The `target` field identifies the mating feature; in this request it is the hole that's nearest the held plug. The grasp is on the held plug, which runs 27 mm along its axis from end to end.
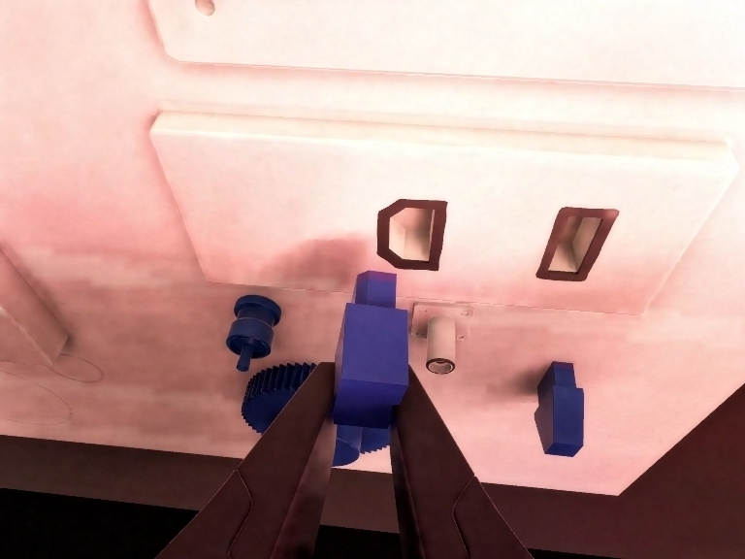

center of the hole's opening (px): (410, 236)
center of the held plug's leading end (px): (371, 293)
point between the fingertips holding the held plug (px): (371, 371)
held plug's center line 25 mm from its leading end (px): (366, 399)
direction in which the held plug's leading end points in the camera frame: [0.03, -0.80, 0.60]
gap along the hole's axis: 0.0154 m
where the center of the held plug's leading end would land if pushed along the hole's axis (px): (377, 242)

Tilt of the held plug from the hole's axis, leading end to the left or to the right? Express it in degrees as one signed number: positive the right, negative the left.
-4

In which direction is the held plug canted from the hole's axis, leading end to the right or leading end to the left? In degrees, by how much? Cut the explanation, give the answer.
left, 4°

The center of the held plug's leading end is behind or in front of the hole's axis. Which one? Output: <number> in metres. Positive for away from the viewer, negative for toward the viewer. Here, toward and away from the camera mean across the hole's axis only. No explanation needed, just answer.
0.0032

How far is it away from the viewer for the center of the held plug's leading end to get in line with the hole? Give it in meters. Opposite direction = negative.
-0.0032

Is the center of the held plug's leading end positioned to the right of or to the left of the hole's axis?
left
